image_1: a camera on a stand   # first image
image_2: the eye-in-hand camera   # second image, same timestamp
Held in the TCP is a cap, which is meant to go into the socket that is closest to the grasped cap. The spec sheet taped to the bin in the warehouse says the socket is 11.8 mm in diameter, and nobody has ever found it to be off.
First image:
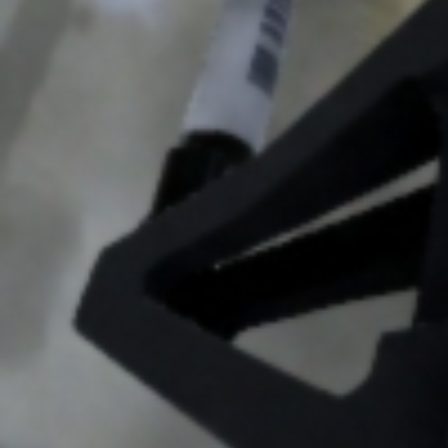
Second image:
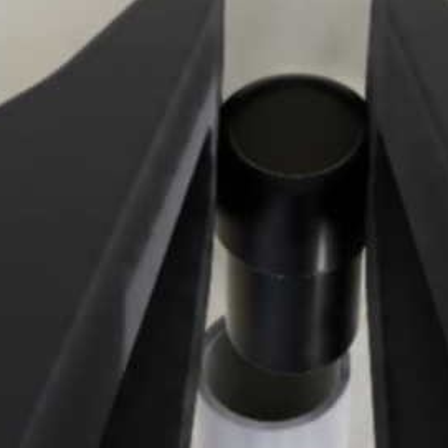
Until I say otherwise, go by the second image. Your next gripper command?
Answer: Tilt the cap's rear end 3° away from the camera, pivoting on its leading end. Move the cap 1.7 mm left and 1.9 mm towards the camera. Then guide it straight in.
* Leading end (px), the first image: (199, 161)
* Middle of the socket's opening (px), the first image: (218, 150)
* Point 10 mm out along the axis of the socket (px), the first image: (203, 200)
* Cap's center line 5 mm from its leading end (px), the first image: (192, 186)
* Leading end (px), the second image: (292, 321)
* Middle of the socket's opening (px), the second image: (272, 362)
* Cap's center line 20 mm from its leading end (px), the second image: (295, 161)
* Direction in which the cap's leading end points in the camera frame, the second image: [-0.03, 0.82, 0.57]
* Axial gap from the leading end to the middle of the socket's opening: 3.0 mm
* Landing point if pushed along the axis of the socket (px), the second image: (292, 344)
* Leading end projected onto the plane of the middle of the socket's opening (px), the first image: (203, 146)
